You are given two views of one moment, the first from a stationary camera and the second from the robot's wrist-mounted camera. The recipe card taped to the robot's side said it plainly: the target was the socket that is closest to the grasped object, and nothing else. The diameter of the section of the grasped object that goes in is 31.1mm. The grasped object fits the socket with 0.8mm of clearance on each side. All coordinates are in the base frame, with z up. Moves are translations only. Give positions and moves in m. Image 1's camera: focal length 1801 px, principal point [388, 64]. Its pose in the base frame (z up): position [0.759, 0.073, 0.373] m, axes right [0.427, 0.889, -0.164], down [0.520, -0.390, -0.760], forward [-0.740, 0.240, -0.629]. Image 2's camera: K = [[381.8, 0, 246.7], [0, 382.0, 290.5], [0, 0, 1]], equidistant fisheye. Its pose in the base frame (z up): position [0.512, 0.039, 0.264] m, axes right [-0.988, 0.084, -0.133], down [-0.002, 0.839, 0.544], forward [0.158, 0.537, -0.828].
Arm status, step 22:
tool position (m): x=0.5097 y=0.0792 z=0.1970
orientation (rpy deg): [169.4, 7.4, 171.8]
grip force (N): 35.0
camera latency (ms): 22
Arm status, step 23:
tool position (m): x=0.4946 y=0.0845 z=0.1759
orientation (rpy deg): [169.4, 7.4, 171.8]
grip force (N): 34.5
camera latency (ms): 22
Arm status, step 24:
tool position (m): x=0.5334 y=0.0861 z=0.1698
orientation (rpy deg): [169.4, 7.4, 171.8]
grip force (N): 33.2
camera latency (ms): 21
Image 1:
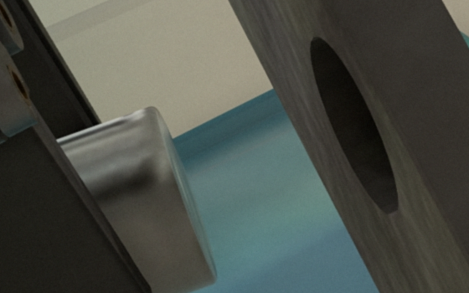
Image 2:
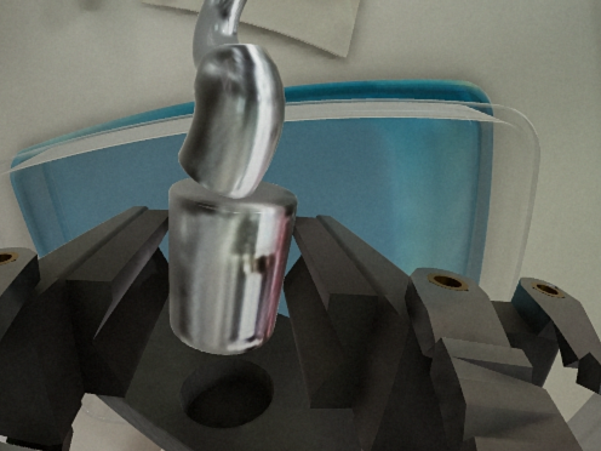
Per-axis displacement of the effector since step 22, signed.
x=0.0237 y=0.0069 z=-0.0272
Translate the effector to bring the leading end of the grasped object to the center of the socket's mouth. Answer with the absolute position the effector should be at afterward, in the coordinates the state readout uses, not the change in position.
x=0.5356 y=0.1157 z=0.1704
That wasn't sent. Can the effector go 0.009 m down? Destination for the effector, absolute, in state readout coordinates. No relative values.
x=0.5334 y=0.0861 z=0.1608
